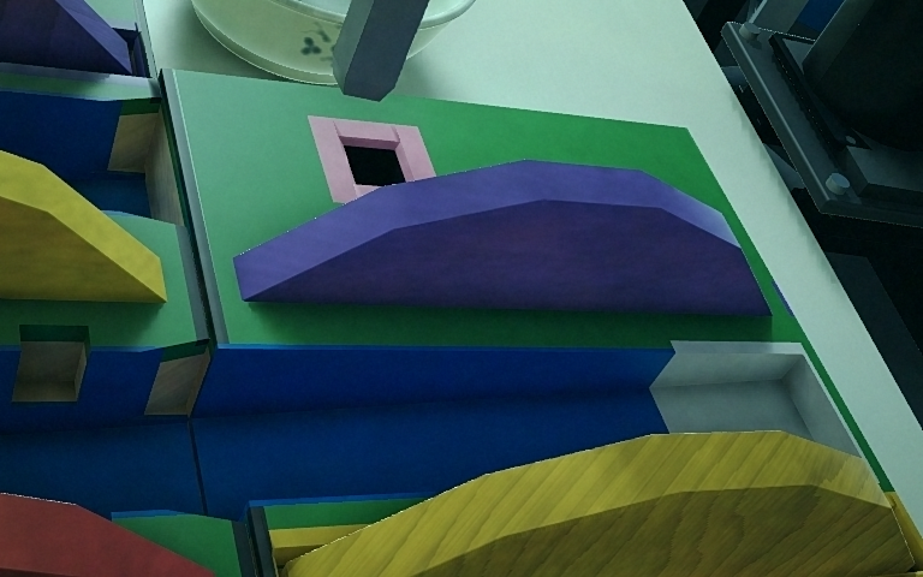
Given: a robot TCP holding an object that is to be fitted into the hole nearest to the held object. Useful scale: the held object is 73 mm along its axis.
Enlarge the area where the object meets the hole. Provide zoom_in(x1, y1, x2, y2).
zoom_in(200, 0, 500, 300)
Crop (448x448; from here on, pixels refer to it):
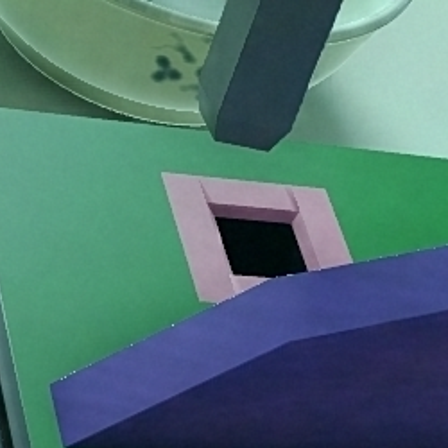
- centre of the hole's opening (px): (265, 242)
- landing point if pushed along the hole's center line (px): (201, 214)
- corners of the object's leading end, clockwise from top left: (194, 109), (255, 122), (273, 155), (211, 143)

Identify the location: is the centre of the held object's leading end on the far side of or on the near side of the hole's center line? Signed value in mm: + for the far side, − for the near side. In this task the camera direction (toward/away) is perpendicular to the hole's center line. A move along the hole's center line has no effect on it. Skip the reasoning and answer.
0.1
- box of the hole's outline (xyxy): [210, 205, 320, 278]

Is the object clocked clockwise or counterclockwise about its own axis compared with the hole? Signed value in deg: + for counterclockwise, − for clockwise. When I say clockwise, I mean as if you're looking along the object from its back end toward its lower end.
-2
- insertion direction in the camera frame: [-0.36, 0.66, 0.66]
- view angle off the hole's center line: 52 degrees
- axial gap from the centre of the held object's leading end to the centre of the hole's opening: 13.9 mm

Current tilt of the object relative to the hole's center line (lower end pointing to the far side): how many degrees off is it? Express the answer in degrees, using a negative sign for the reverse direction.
-12
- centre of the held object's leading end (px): (233, 132)
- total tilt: 12 degrees
